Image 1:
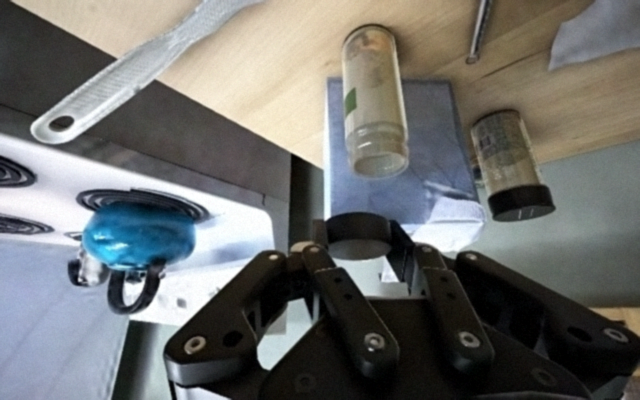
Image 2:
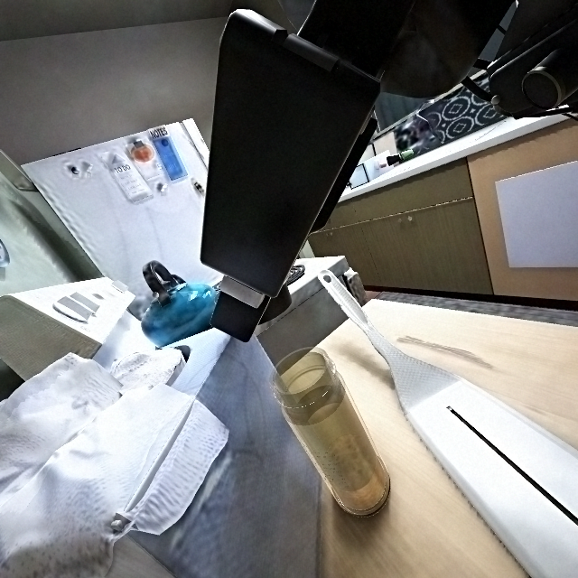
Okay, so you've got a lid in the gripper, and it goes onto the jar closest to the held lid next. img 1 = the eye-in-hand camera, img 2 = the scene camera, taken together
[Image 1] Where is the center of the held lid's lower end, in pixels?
[355, 226]
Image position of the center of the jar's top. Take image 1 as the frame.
[378, 167]
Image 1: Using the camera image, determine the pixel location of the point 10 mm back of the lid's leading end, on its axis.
[356, 241]
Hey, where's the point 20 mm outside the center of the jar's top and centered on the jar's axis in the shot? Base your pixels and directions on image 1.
[381, 196]
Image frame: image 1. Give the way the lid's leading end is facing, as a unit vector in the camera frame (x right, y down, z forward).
[0.01, -0.87, 0.49]
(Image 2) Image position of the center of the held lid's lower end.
[258, 309]
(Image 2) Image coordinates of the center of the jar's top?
[298, 368]
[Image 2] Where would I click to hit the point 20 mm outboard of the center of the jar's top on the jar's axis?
[282, 340]
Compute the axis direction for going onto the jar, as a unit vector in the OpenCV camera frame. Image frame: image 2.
[0.43, 0.85, 0.31]
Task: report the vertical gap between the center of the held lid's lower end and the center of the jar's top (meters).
0.035
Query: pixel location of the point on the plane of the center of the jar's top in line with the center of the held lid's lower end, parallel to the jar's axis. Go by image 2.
[284, 356]
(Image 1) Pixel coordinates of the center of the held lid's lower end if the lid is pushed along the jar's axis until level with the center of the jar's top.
[352, 175]
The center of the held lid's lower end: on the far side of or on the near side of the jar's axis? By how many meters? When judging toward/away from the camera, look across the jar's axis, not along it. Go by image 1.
0.008 m to the far side
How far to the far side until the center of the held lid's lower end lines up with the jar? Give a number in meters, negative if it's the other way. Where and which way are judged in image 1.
-0.008
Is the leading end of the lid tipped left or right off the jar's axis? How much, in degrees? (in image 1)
0.6 degrees left
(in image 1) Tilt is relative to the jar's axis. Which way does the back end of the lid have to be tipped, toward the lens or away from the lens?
Away from the lens
